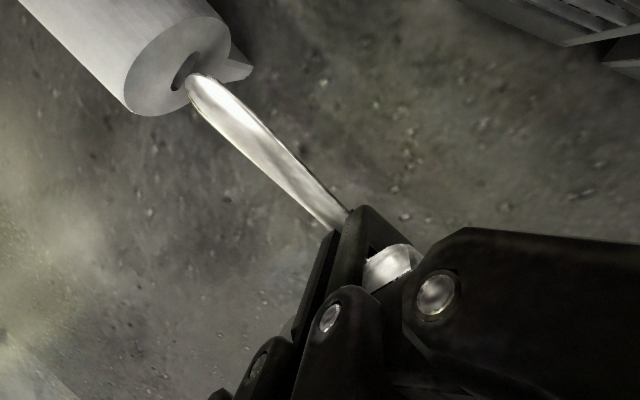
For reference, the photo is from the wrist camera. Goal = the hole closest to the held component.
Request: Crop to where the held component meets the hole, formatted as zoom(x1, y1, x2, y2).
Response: zoom(110, 30, 280, 200)
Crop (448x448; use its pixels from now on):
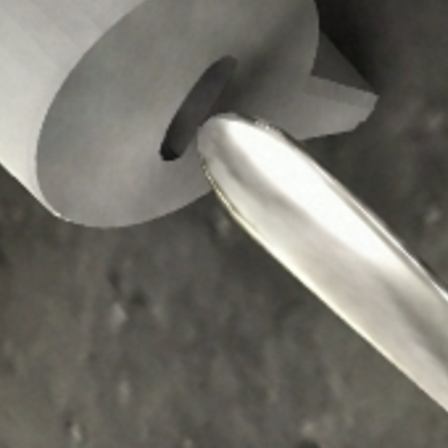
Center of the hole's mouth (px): [193, 110]
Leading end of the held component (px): [205, 128]
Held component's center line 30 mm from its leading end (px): [415, 322]
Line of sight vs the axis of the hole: 63 degrees
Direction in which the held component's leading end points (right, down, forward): [-0.73, -0.67, -0.11]
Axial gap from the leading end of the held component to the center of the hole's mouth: 1.1 mm
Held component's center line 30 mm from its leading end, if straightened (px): [402, 336]
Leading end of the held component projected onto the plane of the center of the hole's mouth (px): [197, 120]
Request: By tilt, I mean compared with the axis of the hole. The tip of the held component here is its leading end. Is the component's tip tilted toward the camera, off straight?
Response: No.
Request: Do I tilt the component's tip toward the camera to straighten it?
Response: Yes.
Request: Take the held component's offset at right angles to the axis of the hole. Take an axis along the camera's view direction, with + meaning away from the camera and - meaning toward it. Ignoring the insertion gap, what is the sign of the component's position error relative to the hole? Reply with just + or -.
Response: +
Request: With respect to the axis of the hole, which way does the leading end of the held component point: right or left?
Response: Left
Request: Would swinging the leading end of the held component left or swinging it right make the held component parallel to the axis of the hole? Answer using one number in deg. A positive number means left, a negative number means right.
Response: -4
